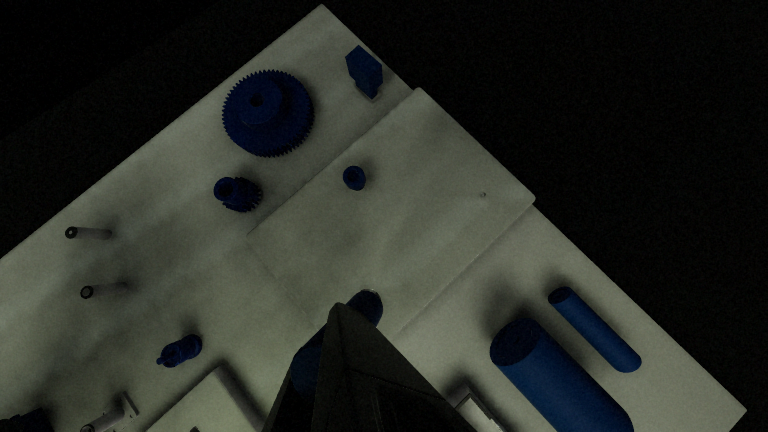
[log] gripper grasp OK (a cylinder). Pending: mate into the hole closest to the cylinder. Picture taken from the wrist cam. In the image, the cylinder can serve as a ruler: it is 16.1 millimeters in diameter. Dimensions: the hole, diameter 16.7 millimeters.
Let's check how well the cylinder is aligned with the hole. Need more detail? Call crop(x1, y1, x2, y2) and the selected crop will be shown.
crop(320, 250, 420, 350)
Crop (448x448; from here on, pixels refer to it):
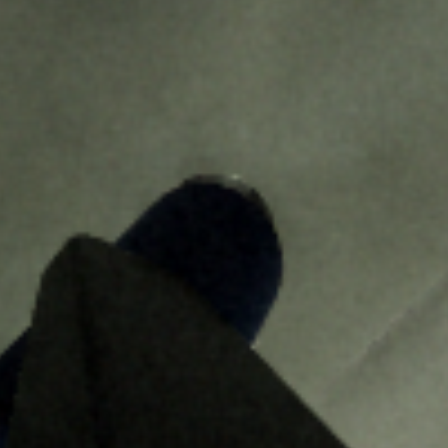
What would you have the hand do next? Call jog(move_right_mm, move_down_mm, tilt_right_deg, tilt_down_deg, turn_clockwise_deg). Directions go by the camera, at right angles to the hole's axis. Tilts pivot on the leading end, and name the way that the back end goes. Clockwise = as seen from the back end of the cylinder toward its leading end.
jog(-2.6, 4.1, 9, -8, 0)
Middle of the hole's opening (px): (212, 239)
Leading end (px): (208, 258)
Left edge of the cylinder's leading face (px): (135, 253)
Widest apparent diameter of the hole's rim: 134 px
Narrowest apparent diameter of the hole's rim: 127 px
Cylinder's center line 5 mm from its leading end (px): (195, 276)
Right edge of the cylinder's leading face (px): (284, 263)
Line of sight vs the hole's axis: 13 degrees
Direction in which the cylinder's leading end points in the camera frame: [0.20, 0.01, 0.98]
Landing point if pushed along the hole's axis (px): (232, 207)
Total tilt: 12 degrees
